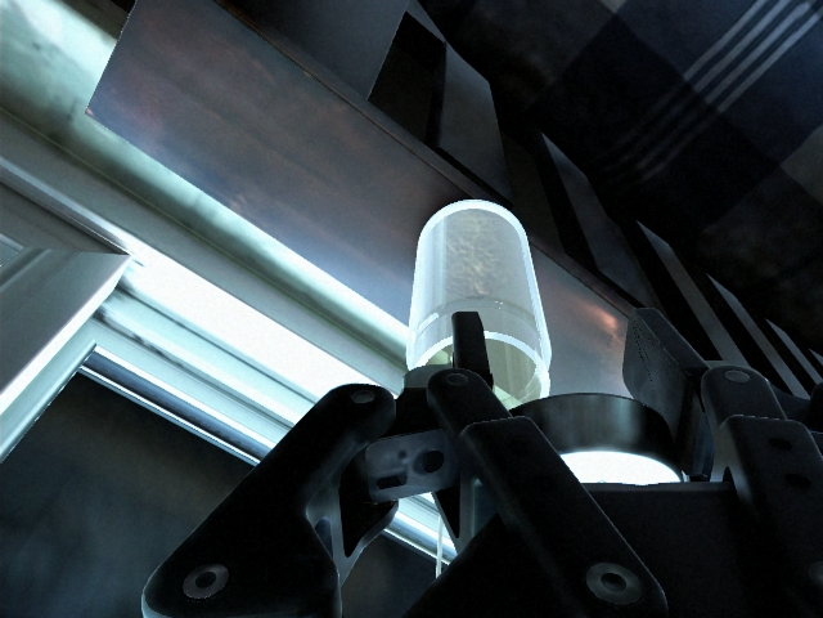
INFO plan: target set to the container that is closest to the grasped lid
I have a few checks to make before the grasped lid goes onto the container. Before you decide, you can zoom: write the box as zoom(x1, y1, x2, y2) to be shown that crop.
zoom(240, 120, 710, 590)
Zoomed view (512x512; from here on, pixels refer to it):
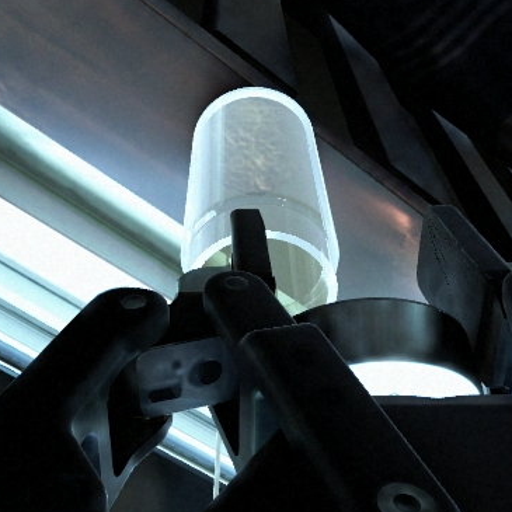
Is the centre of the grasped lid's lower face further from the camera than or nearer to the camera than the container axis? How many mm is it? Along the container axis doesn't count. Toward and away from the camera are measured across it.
Nearer, 2.0 mm
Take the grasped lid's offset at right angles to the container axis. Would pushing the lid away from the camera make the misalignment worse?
No
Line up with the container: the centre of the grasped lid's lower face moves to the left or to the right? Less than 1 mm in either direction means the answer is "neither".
Left
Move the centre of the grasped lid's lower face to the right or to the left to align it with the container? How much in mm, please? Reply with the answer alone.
Left, 20.6 mm
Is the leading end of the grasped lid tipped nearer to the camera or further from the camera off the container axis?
Nearer
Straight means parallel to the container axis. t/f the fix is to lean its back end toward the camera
true
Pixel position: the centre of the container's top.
(261, 292)
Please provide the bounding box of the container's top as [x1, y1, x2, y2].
[187, 231, 336, 347]
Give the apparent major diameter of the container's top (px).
151 px
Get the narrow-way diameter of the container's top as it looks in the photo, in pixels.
116 px
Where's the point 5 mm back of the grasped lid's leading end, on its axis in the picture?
(363, 374)
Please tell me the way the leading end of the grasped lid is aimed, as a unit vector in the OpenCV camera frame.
[0.02, -0.75, 0.66]
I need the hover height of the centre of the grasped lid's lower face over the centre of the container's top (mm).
26.7 mm
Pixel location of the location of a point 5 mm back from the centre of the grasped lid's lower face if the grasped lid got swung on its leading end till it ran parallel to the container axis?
(363, 370)
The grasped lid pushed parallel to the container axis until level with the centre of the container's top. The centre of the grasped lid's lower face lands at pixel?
(342, 276)
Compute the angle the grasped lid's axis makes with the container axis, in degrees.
17°
